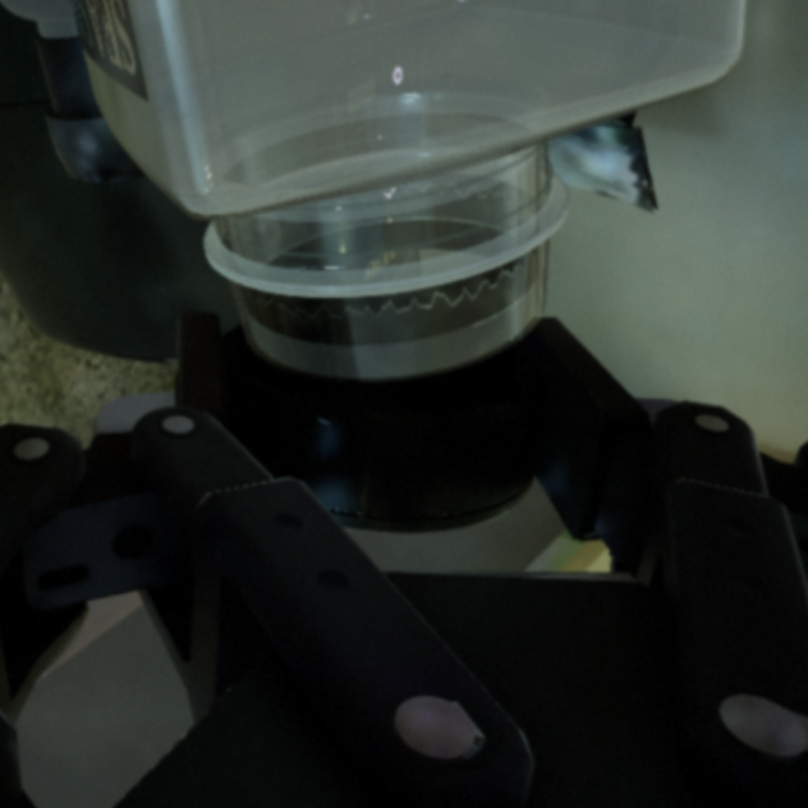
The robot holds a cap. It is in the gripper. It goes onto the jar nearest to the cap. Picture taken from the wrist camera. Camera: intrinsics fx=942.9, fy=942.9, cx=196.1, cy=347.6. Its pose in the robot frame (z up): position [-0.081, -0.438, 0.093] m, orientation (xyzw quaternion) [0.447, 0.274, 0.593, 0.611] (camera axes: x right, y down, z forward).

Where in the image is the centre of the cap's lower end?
[377, 353]

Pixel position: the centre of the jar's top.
[389, 306]

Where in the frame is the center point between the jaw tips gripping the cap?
[363, 355]

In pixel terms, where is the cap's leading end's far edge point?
[368, 308]

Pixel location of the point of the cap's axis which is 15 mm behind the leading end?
[370, 434]

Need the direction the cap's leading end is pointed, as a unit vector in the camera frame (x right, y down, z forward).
[0.02, -0.95, -0.32]

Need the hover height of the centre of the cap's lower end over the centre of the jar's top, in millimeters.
8.1 mm

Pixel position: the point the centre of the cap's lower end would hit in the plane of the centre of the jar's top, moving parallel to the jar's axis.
[372, 310]

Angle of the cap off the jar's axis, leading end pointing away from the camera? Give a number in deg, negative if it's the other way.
10

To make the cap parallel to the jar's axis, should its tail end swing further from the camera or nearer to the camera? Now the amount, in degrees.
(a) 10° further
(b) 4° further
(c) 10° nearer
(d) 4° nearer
a

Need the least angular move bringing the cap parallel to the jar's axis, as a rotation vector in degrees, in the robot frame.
[-11, 10, 0]

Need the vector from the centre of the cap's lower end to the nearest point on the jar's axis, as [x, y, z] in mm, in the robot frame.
[0.9, 2.8, 0.0]

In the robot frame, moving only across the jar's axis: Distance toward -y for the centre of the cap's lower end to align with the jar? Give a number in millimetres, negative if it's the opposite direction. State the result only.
-2.8

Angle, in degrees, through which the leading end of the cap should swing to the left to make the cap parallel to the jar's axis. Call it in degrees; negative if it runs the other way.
11

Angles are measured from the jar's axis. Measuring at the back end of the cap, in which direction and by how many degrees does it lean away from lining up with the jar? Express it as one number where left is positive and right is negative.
+11°

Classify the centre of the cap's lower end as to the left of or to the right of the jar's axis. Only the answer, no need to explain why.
left

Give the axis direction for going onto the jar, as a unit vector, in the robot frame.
[0.00, 0.00, -1.00]

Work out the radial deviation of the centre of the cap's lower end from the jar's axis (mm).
2.9 mm
